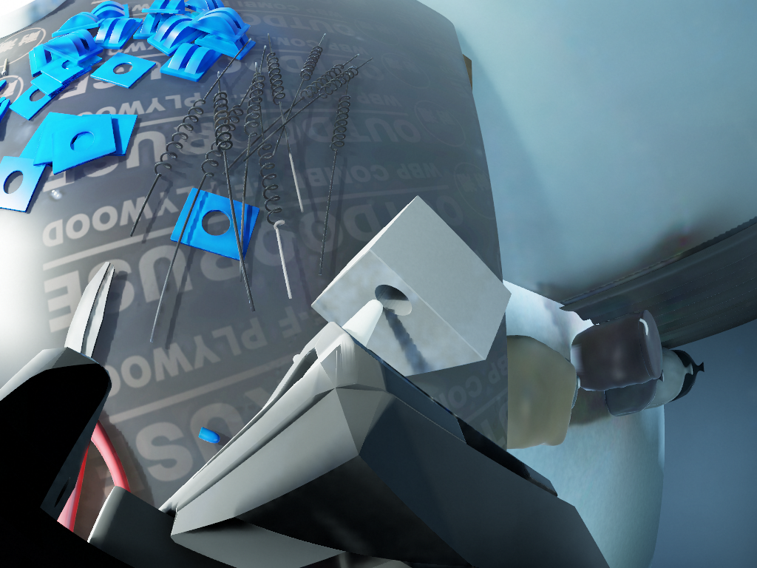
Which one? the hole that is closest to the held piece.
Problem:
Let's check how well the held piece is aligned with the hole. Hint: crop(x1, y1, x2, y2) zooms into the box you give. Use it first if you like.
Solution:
crop(320, 270, 430, 380)
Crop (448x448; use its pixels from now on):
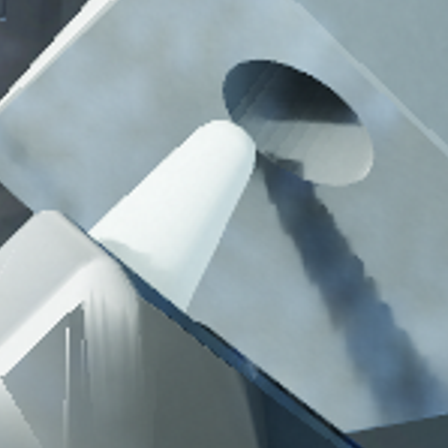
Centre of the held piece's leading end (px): (236, 134)
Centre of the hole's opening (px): (296, 124)
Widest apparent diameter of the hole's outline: 172 px
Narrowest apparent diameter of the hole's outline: 93 px
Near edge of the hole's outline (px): (326, 85)
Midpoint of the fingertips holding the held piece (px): (82, 320)
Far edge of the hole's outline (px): (269, 159)
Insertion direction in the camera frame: [0.51, -0.66, 0.56]
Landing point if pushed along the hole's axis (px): (249, 116)

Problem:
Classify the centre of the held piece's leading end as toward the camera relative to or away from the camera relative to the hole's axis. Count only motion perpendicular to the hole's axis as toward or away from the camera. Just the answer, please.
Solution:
Away
